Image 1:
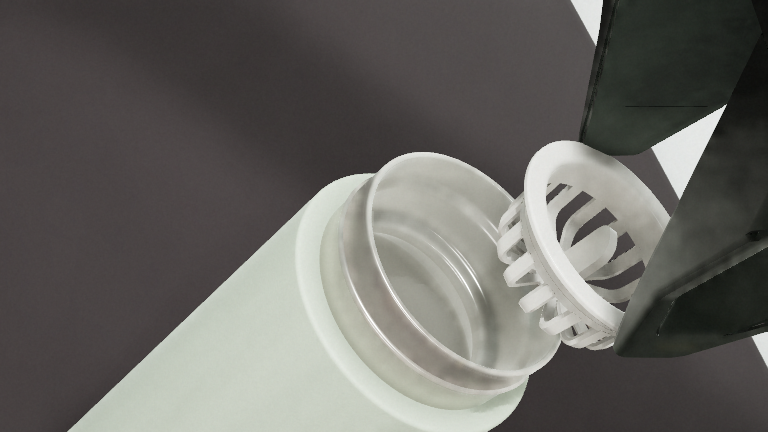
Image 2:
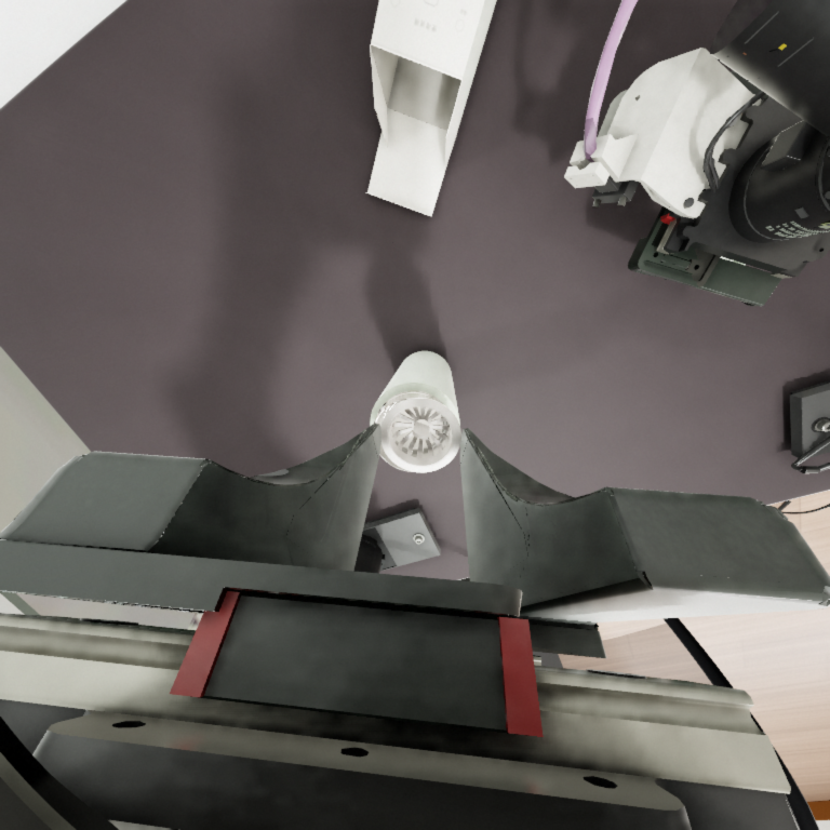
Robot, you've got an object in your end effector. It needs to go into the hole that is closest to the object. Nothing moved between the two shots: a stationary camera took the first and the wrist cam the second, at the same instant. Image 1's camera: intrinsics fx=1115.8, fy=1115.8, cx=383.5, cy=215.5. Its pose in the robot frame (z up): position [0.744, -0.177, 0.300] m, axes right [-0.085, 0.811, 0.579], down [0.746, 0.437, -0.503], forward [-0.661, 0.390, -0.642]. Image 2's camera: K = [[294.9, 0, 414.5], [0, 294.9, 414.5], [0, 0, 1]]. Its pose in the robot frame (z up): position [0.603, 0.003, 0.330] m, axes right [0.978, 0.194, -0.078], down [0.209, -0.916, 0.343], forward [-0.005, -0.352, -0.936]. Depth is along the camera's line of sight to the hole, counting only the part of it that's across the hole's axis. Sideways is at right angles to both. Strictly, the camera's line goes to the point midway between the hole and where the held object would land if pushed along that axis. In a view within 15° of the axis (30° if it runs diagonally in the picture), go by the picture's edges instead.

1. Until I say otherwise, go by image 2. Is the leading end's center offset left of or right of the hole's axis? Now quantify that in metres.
0.0044 m right

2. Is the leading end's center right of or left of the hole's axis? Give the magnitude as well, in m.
0.0044 m right

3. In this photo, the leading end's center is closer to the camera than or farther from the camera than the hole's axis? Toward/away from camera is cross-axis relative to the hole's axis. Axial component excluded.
Closer

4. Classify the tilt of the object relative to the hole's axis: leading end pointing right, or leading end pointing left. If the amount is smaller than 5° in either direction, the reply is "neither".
neither
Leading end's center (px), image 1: (553, 279)
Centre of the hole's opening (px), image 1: (471, 258)
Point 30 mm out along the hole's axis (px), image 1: (576, 178)
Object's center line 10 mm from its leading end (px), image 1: (589, 254)
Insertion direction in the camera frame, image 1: [-0.58, 0.50, 0.64]
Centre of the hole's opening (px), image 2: (412, 436)
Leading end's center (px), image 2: (422, 424)
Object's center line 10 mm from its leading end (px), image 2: (421, 431)
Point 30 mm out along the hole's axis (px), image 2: (407, 460)
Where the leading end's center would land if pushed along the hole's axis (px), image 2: (422, 419)
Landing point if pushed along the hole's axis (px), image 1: (521, 301)
